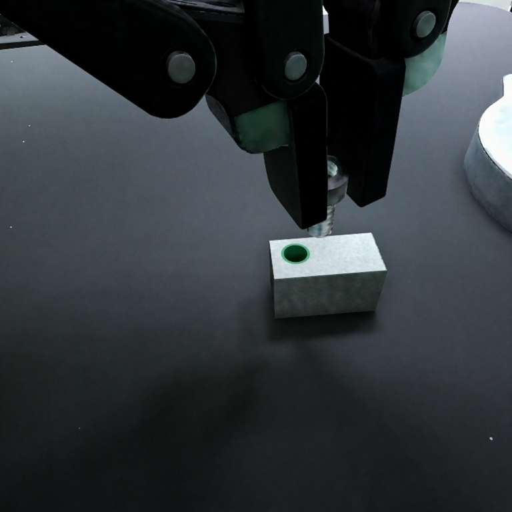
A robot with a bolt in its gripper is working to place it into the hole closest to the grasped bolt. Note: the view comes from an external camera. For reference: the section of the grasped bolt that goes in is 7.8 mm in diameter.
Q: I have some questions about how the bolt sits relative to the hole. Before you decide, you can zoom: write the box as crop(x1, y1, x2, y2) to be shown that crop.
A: crop(250, 210, 360, 320)
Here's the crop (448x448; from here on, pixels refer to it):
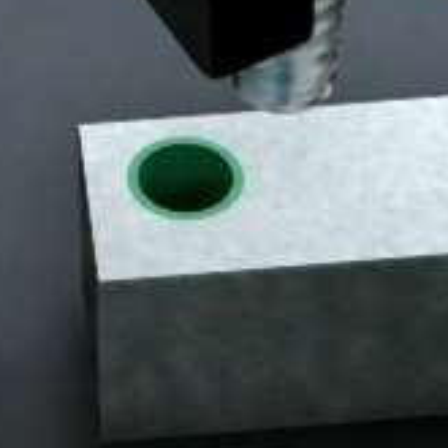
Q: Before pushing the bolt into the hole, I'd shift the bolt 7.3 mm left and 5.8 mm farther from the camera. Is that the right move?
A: Not yet. Tilt the bolt's upper end 9.1° farther from the camera, pivoting on its leading end. Then make that move, and slide it straight in.
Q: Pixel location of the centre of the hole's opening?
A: (185, 177)
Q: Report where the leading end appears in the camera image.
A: (283, 73)
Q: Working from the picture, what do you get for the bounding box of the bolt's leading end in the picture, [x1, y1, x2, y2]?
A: [230, 34, 335, 115]
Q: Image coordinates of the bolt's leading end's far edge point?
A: (284, 34)
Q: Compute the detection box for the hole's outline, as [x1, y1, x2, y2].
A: [136, 143, 234, 212]
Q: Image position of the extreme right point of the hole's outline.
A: (234, 180)
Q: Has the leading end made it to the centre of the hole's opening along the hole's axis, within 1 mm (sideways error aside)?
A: no
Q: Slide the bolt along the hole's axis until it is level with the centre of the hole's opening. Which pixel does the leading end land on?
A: (267, 231)
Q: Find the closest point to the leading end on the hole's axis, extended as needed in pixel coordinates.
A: (191, 19)
